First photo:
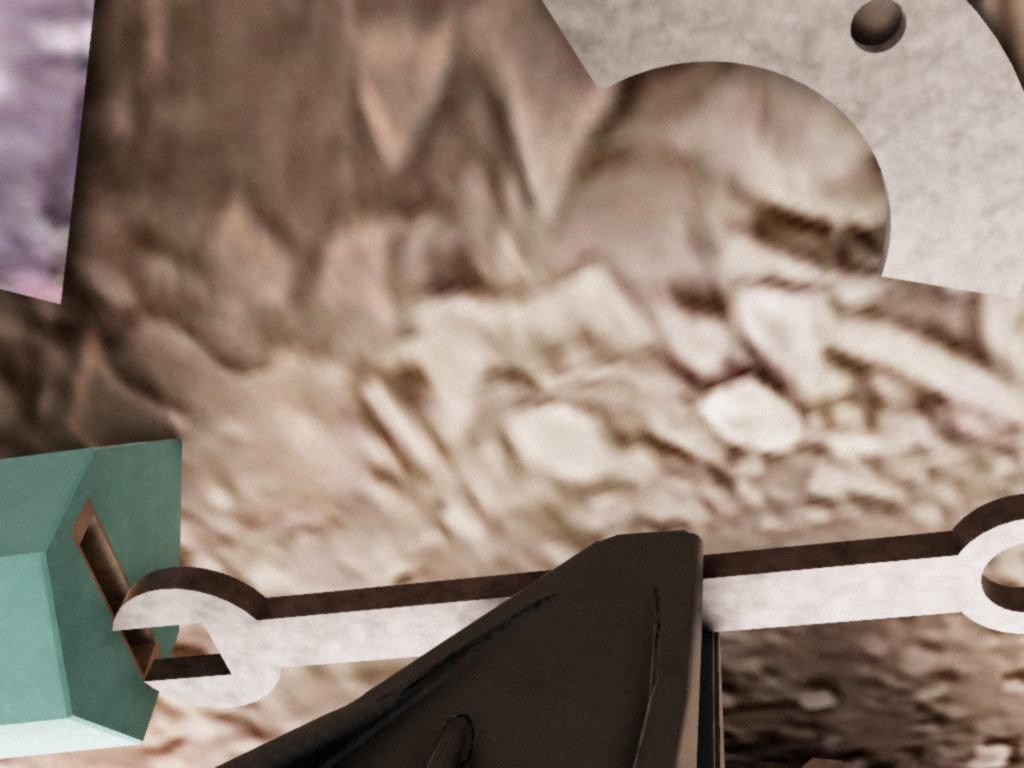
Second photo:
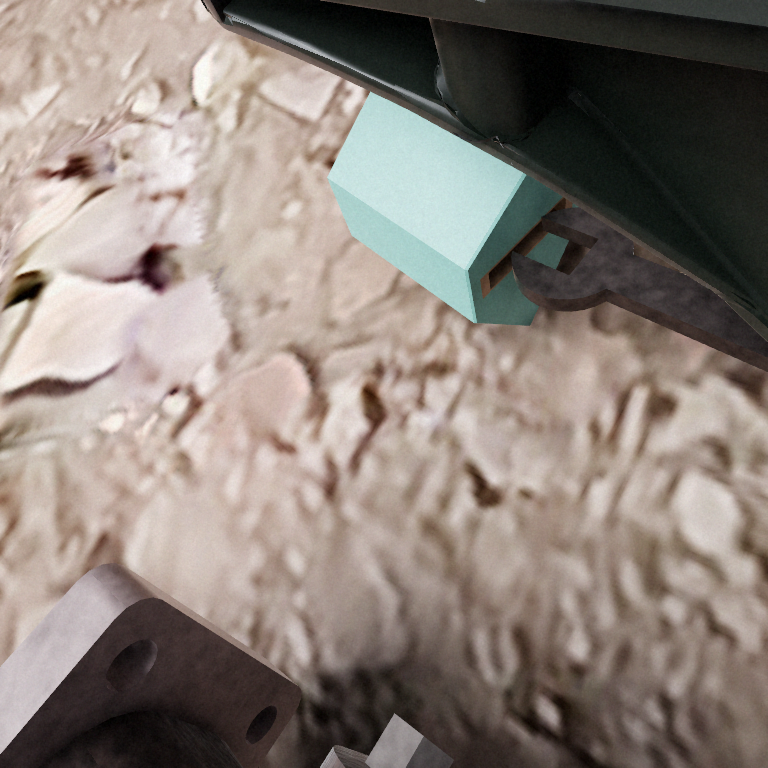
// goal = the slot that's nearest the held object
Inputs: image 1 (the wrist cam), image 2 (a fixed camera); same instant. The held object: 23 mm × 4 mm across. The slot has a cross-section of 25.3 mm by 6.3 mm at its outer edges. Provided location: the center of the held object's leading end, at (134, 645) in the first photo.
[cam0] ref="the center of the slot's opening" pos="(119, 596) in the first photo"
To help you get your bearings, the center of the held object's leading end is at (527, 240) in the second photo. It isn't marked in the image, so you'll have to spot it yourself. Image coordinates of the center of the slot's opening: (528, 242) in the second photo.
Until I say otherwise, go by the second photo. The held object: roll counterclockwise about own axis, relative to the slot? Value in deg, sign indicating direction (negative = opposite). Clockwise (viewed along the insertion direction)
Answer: 0
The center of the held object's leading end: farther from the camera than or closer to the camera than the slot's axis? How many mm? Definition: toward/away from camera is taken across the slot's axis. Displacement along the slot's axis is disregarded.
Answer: 7.2 mm closer
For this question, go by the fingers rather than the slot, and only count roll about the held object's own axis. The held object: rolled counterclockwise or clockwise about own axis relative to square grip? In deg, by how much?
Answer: 1° clockwise
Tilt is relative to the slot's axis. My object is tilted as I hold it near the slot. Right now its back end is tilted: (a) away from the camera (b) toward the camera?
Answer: b
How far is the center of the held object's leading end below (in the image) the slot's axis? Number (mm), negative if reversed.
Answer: -0.4
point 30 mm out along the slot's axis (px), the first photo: (328, 572)
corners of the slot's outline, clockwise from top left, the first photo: (93, 513), (155, 643), (144, 675), (79, 545)
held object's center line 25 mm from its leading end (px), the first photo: (302, 630)
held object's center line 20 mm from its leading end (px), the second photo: (615, 276)
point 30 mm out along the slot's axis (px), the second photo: (647, 315)
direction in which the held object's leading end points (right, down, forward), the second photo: [-0.71, -0.47, 0.53]
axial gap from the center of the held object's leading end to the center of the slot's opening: 2.8 mm
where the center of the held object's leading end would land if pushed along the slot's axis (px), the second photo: (517, 233)
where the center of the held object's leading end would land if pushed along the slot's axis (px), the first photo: (114, 647)
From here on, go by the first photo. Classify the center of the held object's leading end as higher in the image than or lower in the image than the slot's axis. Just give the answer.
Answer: lower
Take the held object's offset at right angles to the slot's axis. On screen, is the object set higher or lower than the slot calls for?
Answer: lower
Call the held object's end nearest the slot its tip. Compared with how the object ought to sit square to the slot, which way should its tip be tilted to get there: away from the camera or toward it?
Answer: Toward it
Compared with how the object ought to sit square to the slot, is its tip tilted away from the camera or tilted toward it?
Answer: Away from the camera
